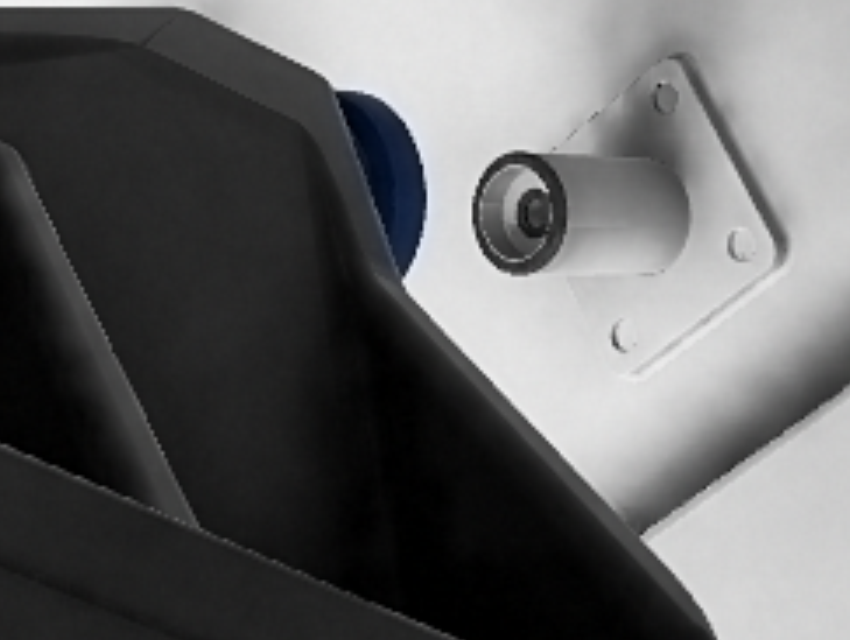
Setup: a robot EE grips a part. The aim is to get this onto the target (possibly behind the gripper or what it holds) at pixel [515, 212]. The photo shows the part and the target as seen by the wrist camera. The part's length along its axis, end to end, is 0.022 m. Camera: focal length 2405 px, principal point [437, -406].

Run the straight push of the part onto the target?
No. Move the part 4.6 mm nearer to the camera. Then guide it straight on.
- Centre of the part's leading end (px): [350, 202]
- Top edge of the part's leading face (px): [354, 91]
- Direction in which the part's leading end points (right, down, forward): [0.66, 0.21, 0.72]
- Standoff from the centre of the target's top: 11.9 mm
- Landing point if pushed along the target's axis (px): [465, 204]
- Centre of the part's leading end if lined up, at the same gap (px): [400, 210]
